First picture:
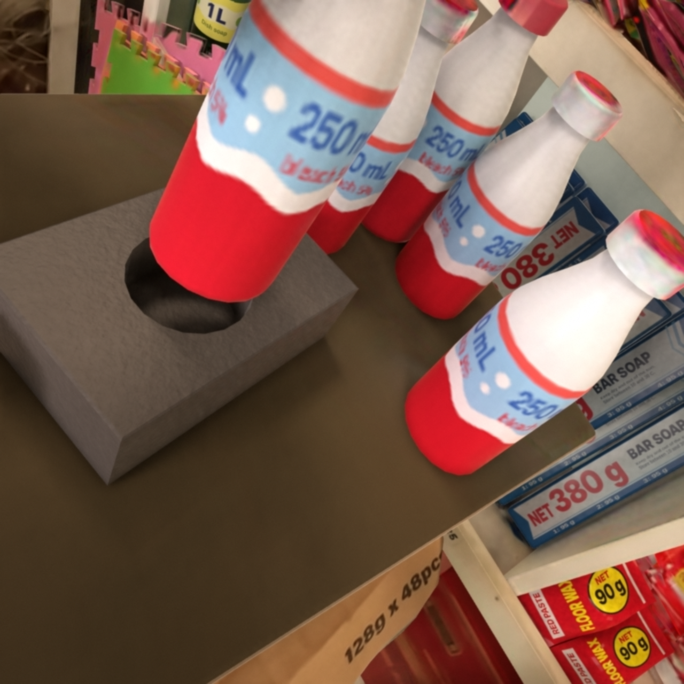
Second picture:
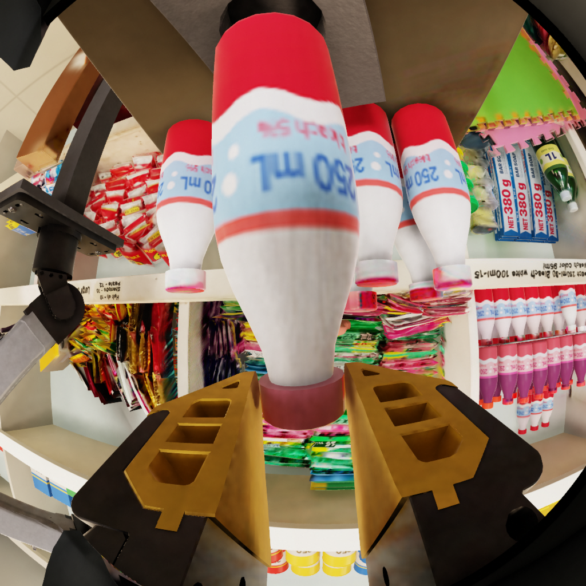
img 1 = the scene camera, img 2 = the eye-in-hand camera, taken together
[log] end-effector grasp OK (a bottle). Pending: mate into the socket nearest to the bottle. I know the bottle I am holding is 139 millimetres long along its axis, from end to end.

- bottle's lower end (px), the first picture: (210, 257)
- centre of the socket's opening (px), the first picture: (192, 279)
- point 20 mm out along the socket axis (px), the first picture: (204, 244)
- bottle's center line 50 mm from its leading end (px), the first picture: (274, 142)
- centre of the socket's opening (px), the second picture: (272, 31)
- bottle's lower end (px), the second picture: (271, 50)
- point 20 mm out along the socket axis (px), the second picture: (271, 51)
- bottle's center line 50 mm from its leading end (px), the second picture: (280, 145)
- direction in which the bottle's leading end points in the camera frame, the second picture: [-0.09, -1.00, 0.01]
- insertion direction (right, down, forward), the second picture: [-0.01, -0.98, 0.20]
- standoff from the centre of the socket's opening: 13 mm
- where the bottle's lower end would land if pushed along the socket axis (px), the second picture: (272, 38)
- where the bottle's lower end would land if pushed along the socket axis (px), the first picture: (202, 279)
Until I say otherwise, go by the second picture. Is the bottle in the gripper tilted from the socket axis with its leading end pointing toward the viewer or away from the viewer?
toward
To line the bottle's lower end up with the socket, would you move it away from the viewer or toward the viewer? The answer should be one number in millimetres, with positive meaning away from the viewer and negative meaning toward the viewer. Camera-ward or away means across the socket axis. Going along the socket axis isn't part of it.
-4
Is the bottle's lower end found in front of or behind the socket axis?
behind
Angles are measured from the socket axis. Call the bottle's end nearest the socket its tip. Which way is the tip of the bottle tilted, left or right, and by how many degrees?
Left, 6 degrees
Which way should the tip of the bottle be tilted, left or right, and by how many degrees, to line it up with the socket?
Right, 6 degrees
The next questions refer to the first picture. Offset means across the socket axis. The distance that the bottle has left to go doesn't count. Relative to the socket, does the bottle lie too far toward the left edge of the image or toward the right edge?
It lies too far toward the right edge.
